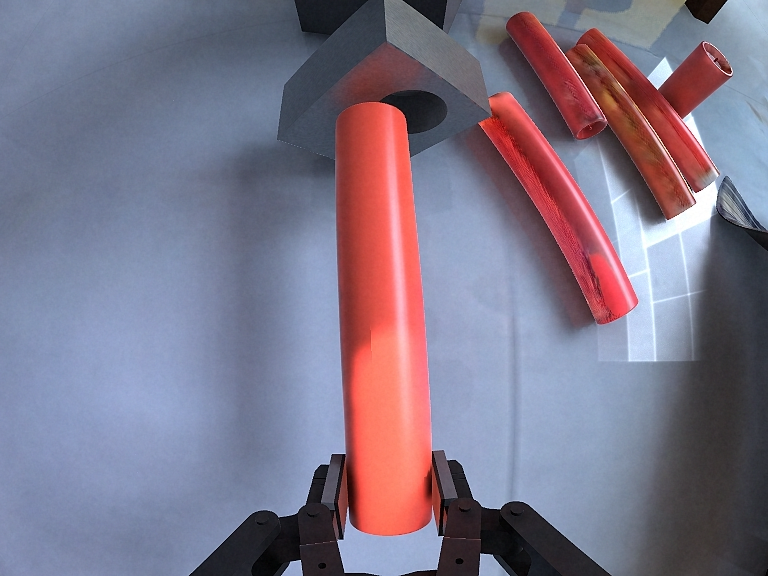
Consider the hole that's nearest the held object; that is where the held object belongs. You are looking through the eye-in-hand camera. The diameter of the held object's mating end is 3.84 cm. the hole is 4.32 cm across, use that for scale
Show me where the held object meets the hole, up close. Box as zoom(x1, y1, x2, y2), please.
zoom(110, 0, 550, 440)
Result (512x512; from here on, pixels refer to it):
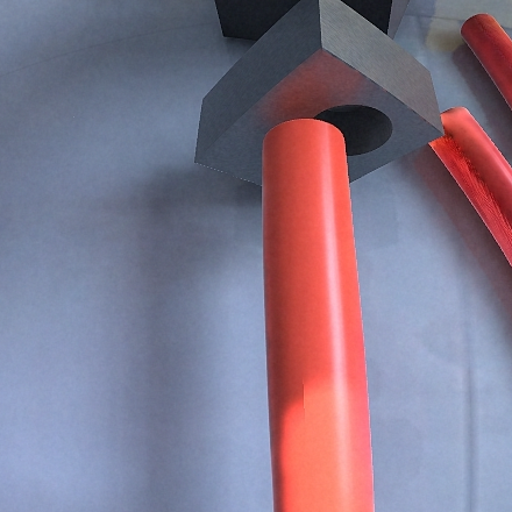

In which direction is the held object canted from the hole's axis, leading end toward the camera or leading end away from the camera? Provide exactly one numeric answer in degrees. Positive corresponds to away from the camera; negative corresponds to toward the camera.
0

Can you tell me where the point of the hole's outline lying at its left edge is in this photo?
[306, 134]

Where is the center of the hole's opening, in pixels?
[349, 132]

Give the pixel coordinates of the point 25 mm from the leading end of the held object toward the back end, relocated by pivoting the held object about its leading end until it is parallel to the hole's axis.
[304, 187]

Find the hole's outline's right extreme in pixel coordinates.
[392, 131]

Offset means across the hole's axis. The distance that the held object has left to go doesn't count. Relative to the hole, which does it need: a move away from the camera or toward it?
away

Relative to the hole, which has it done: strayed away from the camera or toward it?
toward

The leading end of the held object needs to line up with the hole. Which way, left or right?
right

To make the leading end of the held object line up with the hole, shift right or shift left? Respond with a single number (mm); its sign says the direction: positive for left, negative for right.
-22

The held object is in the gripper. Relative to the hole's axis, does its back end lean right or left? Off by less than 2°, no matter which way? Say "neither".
neither

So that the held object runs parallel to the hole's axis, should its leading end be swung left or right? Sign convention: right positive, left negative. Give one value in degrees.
1

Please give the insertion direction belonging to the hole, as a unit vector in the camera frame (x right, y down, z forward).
[-0.03, -0.98, 0.19]

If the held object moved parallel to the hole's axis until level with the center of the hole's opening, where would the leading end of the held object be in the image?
[303, 123]

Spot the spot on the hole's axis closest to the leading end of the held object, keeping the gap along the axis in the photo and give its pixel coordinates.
[351, 151]

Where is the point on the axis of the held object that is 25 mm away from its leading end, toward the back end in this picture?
[305, 187]

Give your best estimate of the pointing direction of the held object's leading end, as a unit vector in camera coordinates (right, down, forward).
[-0.04, -0.98, 0.19]

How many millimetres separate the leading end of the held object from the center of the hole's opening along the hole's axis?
12 mm

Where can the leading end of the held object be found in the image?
[303, 143]
